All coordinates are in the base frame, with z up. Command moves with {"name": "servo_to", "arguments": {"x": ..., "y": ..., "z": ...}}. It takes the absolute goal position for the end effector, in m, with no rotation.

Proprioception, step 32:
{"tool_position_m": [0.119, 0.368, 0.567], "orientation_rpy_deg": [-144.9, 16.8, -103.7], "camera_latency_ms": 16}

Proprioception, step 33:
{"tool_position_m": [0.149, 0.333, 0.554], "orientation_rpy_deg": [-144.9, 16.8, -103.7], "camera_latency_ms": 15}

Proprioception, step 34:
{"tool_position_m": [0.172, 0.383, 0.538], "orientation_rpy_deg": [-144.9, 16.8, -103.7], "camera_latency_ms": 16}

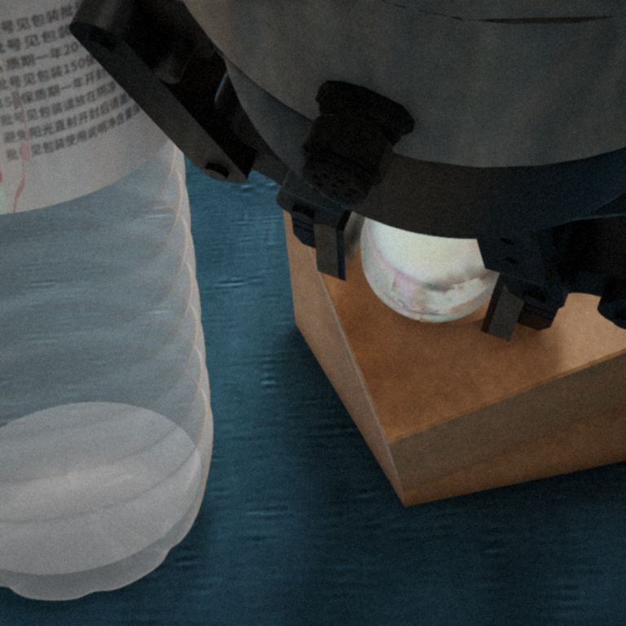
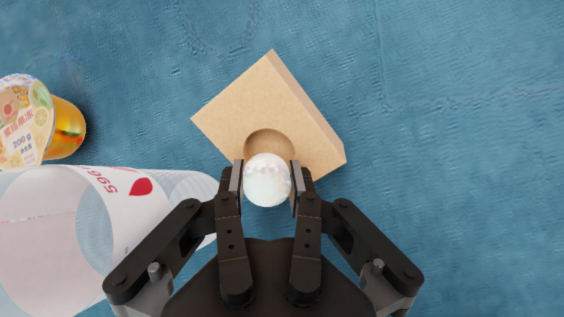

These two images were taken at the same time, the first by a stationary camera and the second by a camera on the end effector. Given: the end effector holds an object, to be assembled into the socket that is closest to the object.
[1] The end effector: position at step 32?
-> [0.119, 0.368, 0.567]

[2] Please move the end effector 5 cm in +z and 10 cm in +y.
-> {"name": "servo_to", "arguments": {"x": 0.172, "y": 0.483, "z": 0.588}}
